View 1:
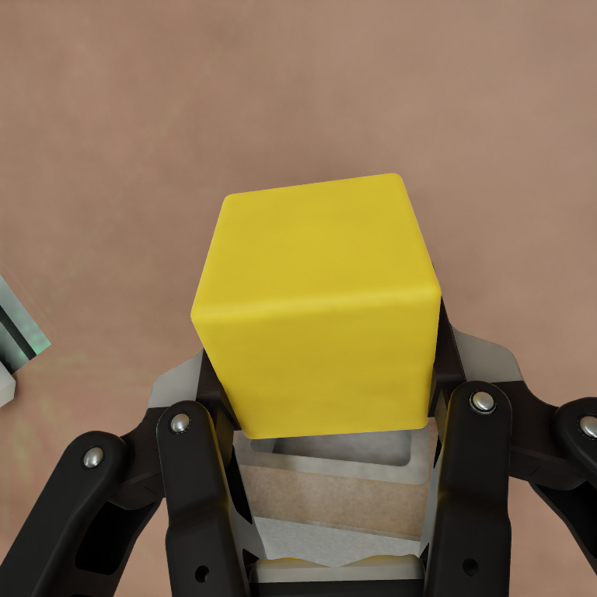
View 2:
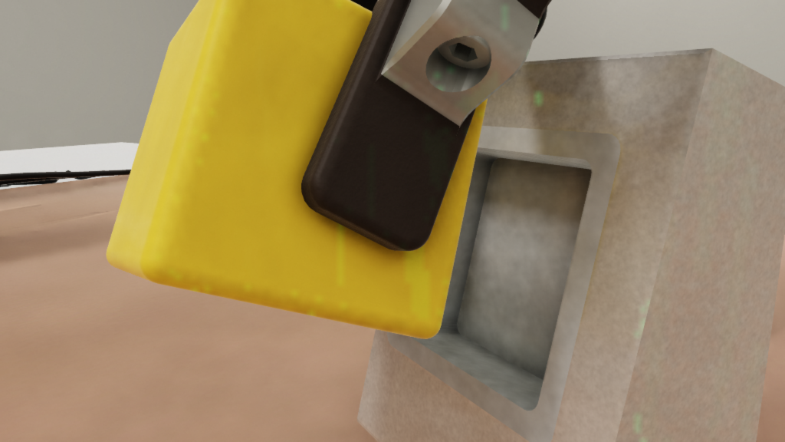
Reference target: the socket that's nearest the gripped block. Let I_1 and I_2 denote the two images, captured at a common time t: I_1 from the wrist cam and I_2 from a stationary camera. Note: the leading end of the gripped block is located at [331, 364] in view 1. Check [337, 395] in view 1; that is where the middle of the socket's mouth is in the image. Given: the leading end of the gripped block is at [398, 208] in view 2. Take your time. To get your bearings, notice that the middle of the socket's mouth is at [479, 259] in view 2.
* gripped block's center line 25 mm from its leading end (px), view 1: [322, 307]
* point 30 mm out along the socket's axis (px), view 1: [326, 331]
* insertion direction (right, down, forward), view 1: [0.18, 0.82, 0.55]
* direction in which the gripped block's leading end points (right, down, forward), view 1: [0.15, 0.73, 0.67]
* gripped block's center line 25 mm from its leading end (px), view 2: [292, 173]
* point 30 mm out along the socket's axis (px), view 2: [370, 246]
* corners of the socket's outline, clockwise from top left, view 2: [438, 142], [594, 160], [534, 416], [398, 329]
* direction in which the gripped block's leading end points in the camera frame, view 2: [0.83, 0.27, 0.50]
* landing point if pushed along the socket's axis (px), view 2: [480, 222]
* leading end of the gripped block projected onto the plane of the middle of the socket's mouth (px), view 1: [340, 414]
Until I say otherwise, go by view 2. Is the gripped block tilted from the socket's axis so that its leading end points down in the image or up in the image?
down
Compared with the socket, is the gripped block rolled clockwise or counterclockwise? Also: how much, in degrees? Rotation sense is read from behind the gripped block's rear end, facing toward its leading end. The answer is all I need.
11 degrees counterclockwise
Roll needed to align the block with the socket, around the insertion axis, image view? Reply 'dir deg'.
cw 11
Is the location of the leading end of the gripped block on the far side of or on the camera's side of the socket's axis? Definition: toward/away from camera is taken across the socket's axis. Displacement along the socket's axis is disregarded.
far side
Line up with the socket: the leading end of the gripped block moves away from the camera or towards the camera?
towards
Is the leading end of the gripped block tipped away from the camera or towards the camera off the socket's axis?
towards
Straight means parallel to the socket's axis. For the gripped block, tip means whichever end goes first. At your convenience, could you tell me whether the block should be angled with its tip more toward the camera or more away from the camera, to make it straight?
Away
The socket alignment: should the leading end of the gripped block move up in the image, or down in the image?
down
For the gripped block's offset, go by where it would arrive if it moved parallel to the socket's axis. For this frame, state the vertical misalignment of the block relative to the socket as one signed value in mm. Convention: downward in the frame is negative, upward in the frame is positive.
+9 mm
